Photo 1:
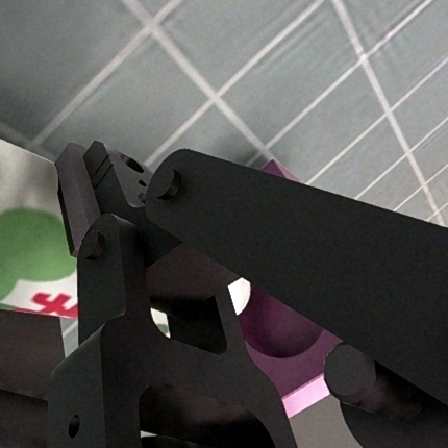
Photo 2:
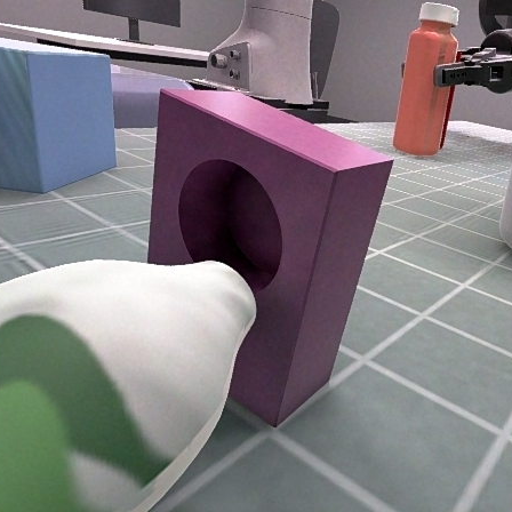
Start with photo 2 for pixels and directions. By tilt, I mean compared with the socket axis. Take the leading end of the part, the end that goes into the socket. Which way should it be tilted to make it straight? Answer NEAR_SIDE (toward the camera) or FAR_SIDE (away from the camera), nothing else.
NEAR_SIDE
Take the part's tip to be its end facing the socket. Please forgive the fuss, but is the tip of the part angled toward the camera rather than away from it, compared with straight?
No
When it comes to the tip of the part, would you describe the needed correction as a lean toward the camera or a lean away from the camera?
Toward
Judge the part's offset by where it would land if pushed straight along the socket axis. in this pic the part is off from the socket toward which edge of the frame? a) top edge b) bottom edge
b
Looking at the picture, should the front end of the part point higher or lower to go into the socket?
lower
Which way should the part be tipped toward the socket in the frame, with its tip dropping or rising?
dropping
